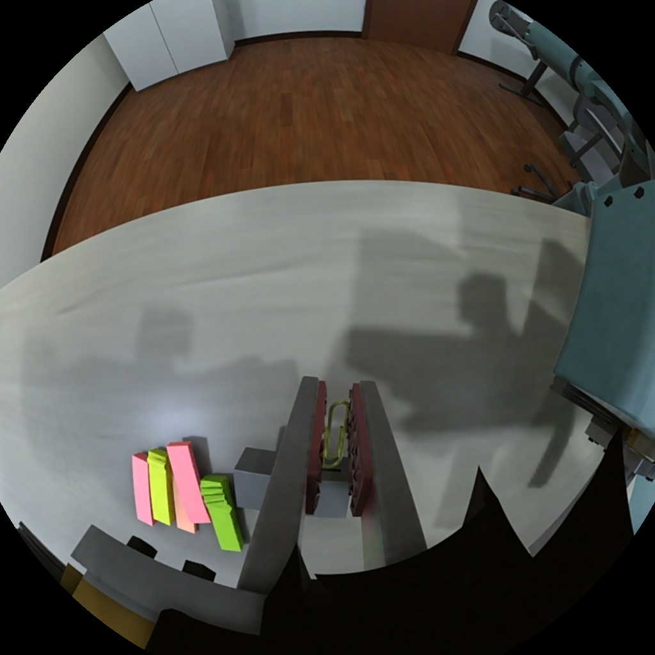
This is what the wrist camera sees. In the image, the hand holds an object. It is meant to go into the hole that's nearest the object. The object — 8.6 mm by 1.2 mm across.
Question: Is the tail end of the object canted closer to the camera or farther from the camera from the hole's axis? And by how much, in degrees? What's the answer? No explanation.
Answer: closer, 14°
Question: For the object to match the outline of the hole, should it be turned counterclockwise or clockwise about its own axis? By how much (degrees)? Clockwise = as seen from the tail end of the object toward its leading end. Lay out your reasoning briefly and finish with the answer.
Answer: Across its leading end, its midline runs from (323, 469) to (337, 465)
Matched to the hole, that would run from (322, 467) to (338, 467)
So it's rolled about 22° counterclockwise
Final answer: clockwise, 22°
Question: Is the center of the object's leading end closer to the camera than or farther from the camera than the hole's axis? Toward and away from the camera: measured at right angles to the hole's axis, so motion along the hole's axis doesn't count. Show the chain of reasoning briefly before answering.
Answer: Leading end at (330, 467), hole at (330, 470)
Gap along the axis ≈ 2.6 mm
Pushed straight in, it lands at (329, 472)
Its miss has a component of 2.5 px closer to the camera
Scale that way ≈ 1.42 px/mm
Offset = 2.5 / 1.42 = 1.8 mm
Final answer: closer
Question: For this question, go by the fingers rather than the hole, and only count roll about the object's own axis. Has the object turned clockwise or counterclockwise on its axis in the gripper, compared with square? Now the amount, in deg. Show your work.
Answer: Across its leading end, its midline runs from (323, 469) to (337, 465)
Square in the fingers, that would run from (322, 466) to (338, 467)
So it's rolled about 23° counterclockwise
Final answer: counterclockwise, 23°
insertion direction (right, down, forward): [-0.08, 0.99, 0.08]
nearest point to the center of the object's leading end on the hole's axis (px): (330, 464)
